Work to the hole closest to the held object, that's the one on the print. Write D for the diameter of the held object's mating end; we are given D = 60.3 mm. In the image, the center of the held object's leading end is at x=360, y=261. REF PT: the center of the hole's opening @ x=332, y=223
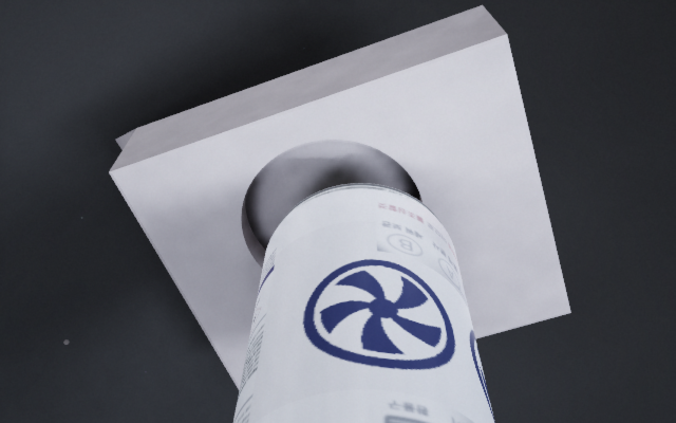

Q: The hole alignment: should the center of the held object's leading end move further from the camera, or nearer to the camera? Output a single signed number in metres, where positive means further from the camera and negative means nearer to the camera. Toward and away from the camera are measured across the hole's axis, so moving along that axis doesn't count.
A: -0.0059
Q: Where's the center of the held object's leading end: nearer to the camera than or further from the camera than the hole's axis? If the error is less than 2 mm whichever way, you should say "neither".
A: further
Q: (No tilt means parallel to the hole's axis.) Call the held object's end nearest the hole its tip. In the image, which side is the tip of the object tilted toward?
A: Right
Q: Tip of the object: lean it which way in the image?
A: Left
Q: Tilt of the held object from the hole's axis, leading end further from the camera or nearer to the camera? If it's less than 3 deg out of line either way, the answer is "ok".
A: ok
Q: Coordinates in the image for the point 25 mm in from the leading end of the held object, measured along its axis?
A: x=360, y=312
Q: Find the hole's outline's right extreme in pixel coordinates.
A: x=424, y=219
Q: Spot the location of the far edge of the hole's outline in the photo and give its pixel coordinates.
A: x=336, y=296
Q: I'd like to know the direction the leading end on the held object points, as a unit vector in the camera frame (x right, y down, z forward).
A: [0.02, -0.52, 0.85]
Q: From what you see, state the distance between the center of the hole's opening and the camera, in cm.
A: 22.2 cm
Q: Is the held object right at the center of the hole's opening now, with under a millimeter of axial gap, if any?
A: no
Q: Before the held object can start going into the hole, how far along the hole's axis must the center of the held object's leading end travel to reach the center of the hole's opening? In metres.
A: 0.0143 m
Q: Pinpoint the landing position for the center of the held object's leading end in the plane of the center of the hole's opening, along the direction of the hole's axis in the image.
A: x=358, y=237
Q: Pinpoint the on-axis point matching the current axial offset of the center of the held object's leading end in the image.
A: x=333, y=247
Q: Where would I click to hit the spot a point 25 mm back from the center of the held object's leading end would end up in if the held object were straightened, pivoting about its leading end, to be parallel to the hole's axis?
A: x=363, y=310
